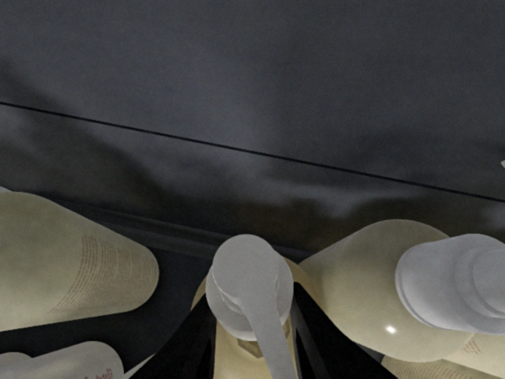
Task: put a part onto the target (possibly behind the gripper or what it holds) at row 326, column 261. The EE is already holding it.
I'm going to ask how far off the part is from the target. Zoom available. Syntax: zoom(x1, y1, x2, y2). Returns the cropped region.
zoom(100, 149, 330, 379)
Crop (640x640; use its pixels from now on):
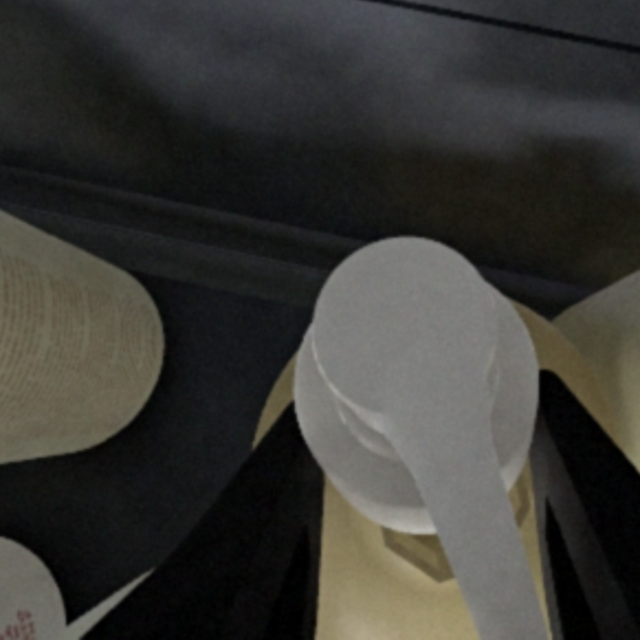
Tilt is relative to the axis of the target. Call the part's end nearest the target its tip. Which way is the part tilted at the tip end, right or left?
Right
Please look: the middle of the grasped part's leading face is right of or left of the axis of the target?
left
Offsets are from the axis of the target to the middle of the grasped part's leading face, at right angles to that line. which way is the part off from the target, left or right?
left
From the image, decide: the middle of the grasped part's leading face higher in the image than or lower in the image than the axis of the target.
higher
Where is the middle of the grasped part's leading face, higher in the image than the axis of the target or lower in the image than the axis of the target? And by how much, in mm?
higher, 11.3 mm
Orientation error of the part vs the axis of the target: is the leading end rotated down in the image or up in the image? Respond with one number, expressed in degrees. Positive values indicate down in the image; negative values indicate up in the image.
13
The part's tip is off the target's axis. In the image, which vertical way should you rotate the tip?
Up
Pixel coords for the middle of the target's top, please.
(450, 492)
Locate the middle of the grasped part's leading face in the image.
(424, 414)
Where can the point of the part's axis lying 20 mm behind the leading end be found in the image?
(415, 375)
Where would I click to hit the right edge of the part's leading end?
(532, 412)
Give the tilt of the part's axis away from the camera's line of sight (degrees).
13°
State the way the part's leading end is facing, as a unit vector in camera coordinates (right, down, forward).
[0.05, 0.53, 0.85]
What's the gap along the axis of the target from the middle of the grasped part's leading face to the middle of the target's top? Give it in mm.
Can't tell exactly when looking along the axis: about 14 to 29 mm. A side view would help.
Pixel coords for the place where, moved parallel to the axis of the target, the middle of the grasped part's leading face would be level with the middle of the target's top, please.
(421, 412)
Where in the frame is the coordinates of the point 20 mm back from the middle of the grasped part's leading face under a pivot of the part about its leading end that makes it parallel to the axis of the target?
(429, 416)
